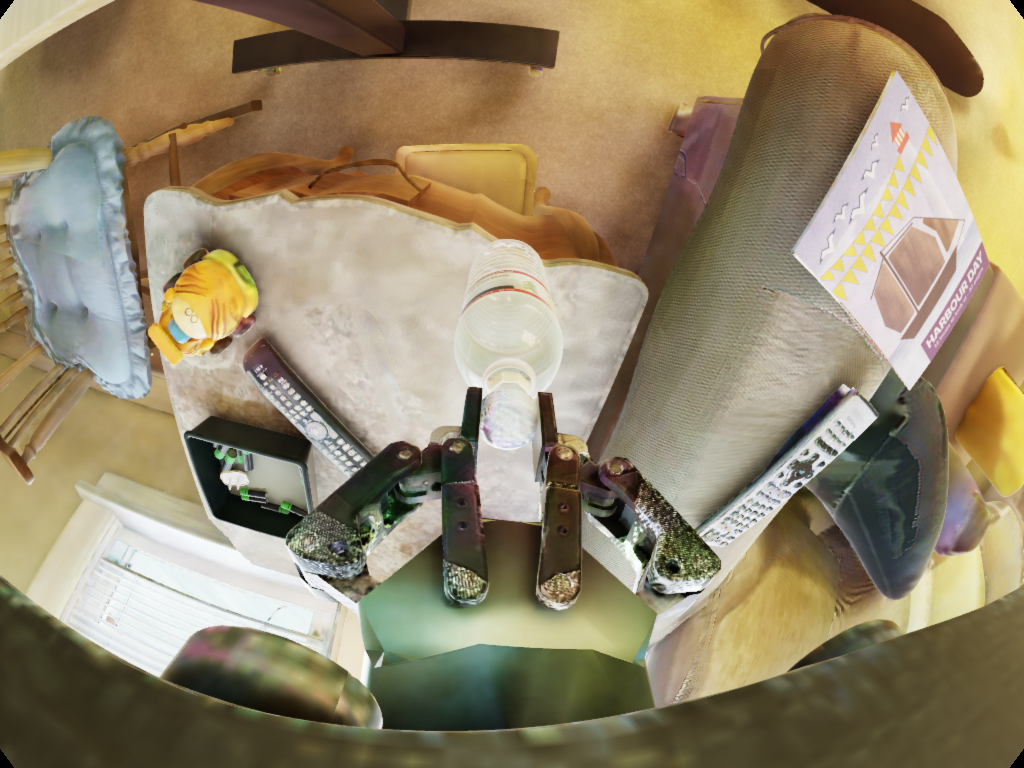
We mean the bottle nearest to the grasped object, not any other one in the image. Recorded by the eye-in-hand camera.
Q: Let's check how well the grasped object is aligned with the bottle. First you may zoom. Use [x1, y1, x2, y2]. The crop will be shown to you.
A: [440, 330, 550, 440]
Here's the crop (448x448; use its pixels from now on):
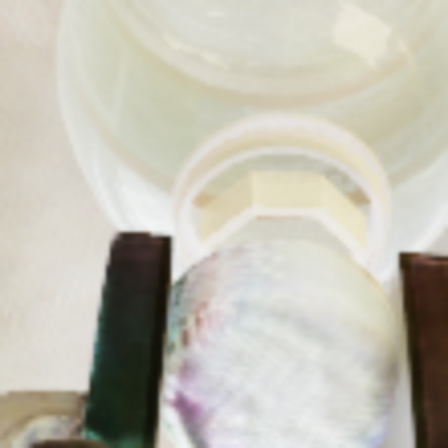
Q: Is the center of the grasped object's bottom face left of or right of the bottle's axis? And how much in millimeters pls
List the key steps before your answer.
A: Leading end at (276, 339), bottle at (282, 276)
Gap along the axis ≈ 19.9 mm
Pushed straight on, it lands at (275, 236)
Its miss has a component of 6.4 px left
Scale that way ≈ 8.37 px/mm
Offset = 6.4 / 8.37 = 0.8 mm
=> Left, 0.8 mm
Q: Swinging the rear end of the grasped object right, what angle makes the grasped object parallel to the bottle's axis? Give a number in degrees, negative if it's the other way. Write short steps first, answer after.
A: Leading end at (276, 339)
10 mm back along its center line: (276, 396)
If it were straight, that would be at (276, 397)
The difference has a component of 0.2 px left
At about 9.54 px/mm, that's 0.2 / 9.54 = 0.0 mm
Its rear end leans asin(0.0 / 10) = 0° that way
=> 0
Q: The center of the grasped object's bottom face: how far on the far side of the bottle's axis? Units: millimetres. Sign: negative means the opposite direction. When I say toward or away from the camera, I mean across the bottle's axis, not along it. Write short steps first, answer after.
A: Leading end at (276, 339), bottle at (282, 276)
Gap along the axis ≈ 19.9 mm
Pushed straight on, it lands at (275, 236)
Its miss has a component of 40.3 px towards the camera
Scale that way ≈ 6.85 px/mm
Offset = 40.3 / 6.85 = 5.9 mm
=> -5.9
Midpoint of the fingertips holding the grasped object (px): (275, 307)
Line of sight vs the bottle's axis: 36 deg
